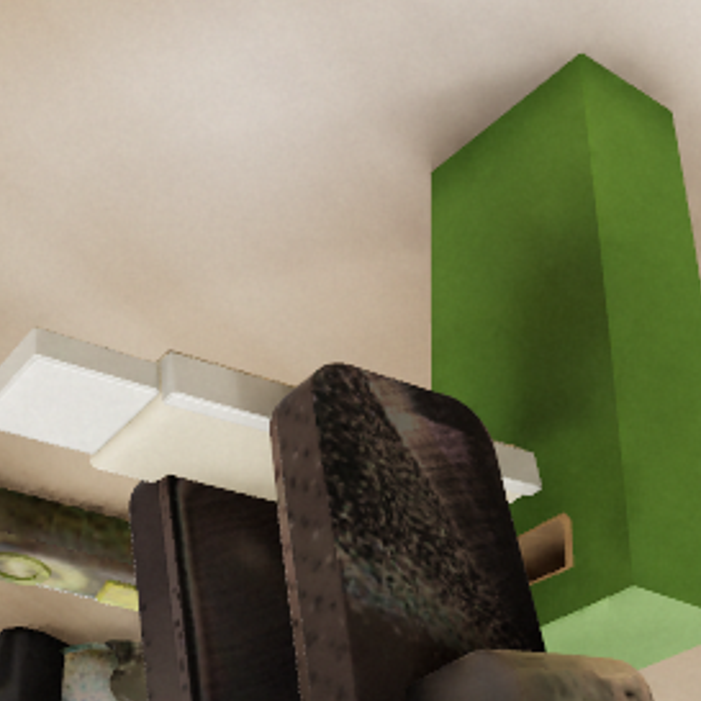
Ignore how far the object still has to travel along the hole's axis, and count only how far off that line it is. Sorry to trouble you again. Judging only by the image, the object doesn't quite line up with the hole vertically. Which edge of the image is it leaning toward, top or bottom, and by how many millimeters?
Top, 6 mm

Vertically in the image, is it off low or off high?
High

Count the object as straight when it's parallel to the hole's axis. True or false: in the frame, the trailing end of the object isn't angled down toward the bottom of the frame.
False

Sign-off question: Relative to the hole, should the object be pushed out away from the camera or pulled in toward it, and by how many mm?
Out away from the camera, 1 mm

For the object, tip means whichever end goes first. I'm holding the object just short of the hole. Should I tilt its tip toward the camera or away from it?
Toward the camera.

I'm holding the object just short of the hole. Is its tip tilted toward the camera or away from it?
Away from the camera.

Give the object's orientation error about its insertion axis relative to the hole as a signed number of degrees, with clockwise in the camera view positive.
-5.7°

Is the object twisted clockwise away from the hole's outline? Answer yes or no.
No
